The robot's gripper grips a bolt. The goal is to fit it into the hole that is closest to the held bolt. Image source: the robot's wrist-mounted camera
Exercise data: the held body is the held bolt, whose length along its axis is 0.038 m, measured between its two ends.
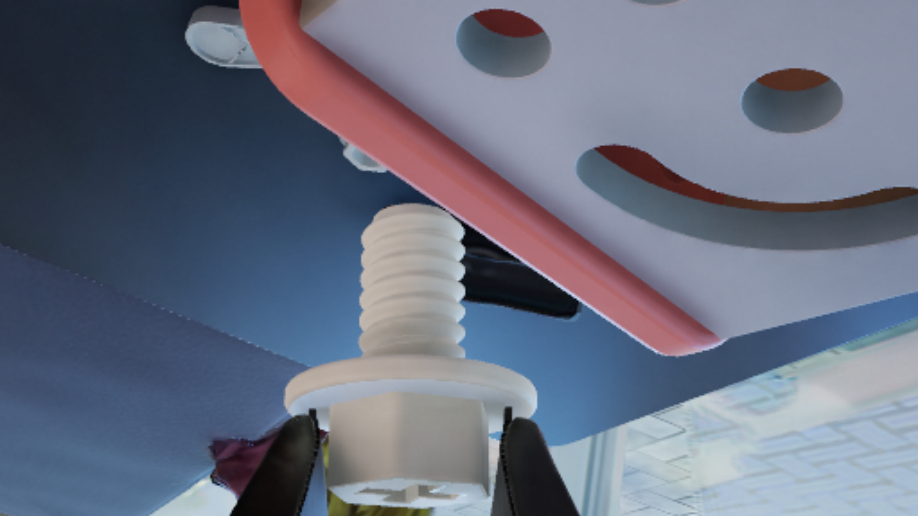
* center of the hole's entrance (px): x=503, y=45
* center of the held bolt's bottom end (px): x=416, y=220
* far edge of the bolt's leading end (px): x=412, y=239
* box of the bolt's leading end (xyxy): [370, 200, 462, 239]
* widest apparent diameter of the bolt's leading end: 92 px
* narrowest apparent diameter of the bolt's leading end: 40 px
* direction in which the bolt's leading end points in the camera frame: [0.00, -0.94, 0.34]
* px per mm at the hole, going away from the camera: 4.3
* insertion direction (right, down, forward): [0.18, -0.88, 0.45]
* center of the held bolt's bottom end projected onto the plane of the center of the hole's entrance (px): x=465, y=16

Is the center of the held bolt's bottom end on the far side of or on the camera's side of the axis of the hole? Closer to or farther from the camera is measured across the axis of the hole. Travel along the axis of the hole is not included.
camera's side

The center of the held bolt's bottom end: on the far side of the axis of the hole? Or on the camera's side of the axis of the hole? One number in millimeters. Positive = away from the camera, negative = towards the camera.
-4

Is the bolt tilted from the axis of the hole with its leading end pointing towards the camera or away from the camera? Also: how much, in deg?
towards, 6 degrees

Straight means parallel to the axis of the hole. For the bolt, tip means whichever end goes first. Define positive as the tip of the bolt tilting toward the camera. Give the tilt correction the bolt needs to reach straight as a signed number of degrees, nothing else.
-6
